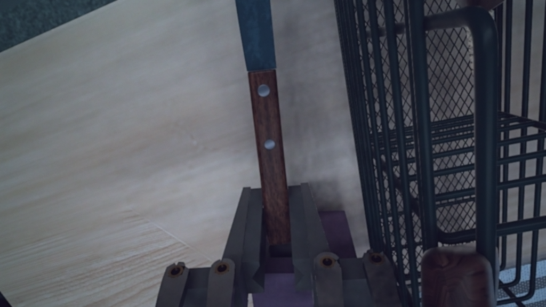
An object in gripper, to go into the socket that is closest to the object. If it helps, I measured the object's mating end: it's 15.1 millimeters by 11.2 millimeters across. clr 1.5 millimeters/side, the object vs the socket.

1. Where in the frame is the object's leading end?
x=280, y=241
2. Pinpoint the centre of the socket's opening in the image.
x=283, y=249
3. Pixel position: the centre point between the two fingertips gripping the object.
x=277, y=203
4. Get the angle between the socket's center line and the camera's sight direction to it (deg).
54°
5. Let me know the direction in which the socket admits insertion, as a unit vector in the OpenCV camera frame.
[0.09, 0.95, 0.31]
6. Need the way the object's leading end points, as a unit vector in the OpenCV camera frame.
[0.10, 0.94, 0.34]
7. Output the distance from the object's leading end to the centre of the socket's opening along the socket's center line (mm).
6 mm
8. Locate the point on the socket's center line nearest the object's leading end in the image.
x=282, y=241
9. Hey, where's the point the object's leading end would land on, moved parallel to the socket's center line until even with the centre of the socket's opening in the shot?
x=281, y=249
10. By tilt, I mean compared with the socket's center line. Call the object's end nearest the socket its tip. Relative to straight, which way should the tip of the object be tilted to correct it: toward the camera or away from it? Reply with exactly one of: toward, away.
toward
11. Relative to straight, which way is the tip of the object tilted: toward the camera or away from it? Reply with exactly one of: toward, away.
away
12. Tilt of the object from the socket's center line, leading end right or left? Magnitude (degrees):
Right, 1°
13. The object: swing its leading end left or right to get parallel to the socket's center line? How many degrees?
Left, 1°
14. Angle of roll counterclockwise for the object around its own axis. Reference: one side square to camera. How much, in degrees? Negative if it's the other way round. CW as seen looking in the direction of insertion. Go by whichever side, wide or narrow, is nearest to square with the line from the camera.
-1
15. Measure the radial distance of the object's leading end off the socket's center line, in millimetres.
1 mm
